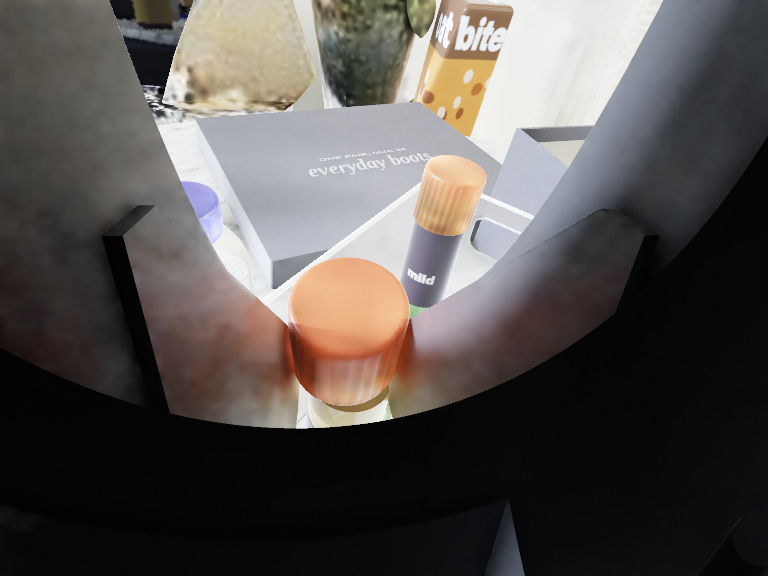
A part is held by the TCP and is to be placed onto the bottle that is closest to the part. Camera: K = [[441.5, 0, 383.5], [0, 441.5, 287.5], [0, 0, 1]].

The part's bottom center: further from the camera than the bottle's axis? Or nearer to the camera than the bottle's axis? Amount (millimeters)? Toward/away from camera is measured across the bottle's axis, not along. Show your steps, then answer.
Bottom at (345, 356), bottle at (351, 375)
Gap along the axis ≈ 10.8 mm
Pushed straight on, it lands at (341, 383)
Its miss has a component of 9.0 px nearer to the camera
Scale that way ≈ 3.4 px/mm
Offset = 9.0 / 3.4 = 2.6 mm
Final answer: 2.6 mm nearer

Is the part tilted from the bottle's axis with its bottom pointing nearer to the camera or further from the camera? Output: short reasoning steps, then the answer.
If it were straight, the part would be seen about 38° from end-on
It's seen about 28° from end-on
Its tail end leans 38 - 28 = 10° nearer to the camera, so its bottom points further from the camera
Final answer: further

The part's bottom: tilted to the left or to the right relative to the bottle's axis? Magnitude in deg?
0 degrees

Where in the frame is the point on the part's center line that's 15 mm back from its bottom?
(348, 320)

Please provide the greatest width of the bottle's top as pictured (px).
82

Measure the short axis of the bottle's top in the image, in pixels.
68

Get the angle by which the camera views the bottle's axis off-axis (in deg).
36

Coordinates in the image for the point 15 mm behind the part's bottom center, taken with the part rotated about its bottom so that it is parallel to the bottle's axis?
(350, 310)
